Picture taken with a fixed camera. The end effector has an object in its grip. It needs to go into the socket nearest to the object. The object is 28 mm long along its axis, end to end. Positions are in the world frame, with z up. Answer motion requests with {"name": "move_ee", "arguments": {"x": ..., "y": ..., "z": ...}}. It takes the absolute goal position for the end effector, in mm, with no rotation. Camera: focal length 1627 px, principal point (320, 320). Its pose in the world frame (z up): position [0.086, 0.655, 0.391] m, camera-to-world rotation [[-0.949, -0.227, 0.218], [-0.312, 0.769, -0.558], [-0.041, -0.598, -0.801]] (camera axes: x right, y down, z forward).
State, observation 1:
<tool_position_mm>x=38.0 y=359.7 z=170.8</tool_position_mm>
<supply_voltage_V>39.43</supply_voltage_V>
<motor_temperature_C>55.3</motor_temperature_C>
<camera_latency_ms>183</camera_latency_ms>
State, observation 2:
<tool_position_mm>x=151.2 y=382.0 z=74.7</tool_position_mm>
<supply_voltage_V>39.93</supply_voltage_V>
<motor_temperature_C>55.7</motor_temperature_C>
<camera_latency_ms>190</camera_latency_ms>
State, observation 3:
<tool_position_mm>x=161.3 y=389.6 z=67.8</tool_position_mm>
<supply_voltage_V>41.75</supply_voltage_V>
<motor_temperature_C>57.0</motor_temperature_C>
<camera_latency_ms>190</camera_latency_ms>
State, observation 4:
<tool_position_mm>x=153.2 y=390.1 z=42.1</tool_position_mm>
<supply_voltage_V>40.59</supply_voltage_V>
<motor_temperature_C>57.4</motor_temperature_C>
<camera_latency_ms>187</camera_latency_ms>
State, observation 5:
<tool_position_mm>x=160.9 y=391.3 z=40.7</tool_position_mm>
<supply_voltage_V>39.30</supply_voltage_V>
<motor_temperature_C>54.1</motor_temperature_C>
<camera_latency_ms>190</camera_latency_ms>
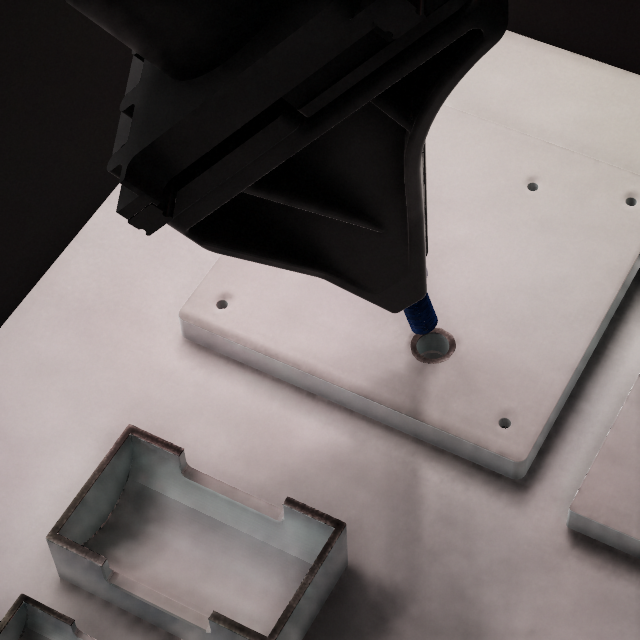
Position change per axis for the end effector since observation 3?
x=-0.4 y=1.7 z=-27.1
